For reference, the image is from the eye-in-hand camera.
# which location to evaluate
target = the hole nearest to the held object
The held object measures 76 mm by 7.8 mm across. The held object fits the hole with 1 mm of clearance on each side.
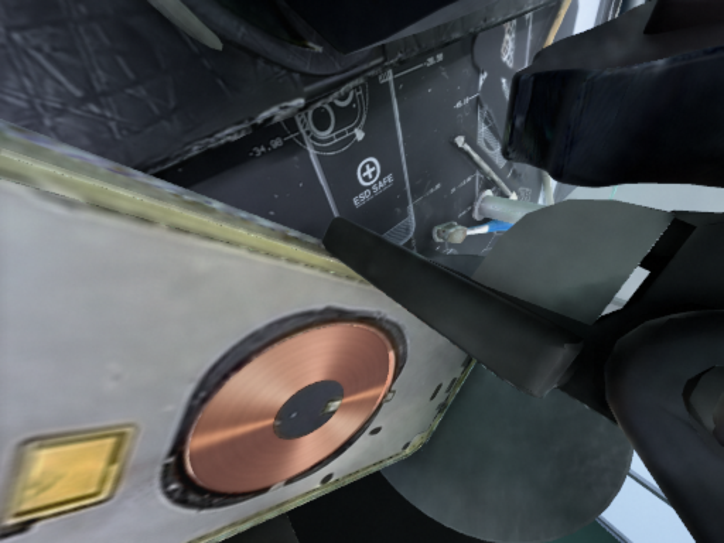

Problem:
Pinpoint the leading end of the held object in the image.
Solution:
[454, 380]
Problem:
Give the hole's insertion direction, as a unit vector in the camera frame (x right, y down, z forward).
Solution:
[0.48, 0.17, 0.86]
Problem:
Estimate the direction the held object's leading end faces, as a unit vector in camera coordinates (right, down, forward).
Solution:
[0.73, 0.23, 0.65]
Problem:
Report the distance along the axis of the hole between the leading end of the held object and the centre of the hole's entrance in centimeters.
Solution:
0.27 cm
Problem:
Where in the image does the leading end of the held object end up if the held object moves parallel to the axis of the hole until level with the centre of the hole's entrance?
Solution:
[455, 379]
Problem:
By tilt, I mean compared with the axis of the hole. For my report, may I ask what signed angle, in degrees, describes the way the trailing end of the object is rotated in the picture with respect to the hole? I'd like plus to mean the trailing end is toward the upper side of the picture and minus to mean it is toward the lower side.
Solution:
+5.9°
